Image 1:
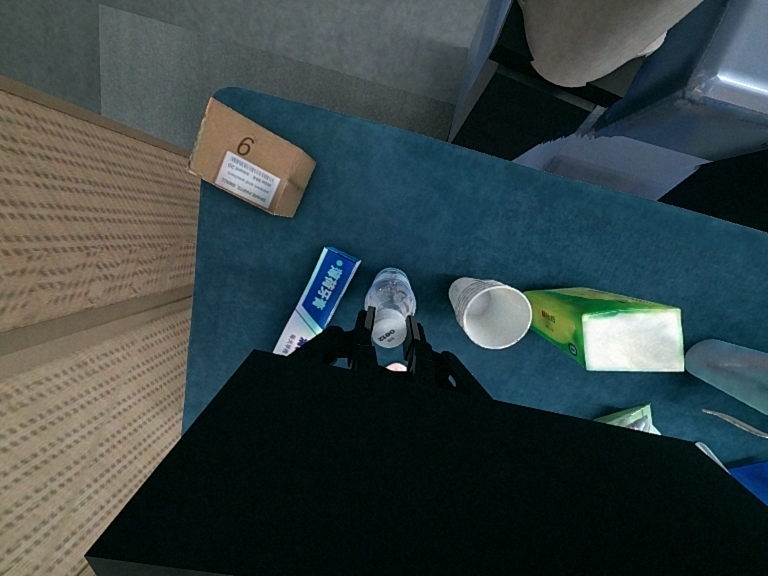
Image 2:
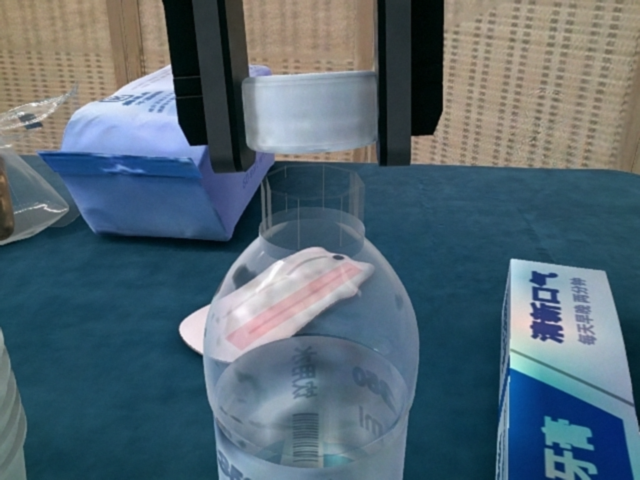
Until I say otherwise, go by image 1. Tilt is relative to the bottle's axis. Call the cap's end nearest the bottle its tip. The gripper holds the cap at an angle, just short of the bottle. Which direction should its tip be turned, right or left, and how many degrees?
Right, 2 degrees
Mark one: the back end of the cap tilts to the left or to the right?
right
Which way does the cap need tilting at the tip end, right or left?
Right
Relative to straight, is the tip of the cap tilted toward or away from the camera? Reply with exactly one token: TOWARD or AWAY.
TOWARD
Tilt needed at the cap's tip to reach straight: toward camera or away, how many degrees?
Away, 11°
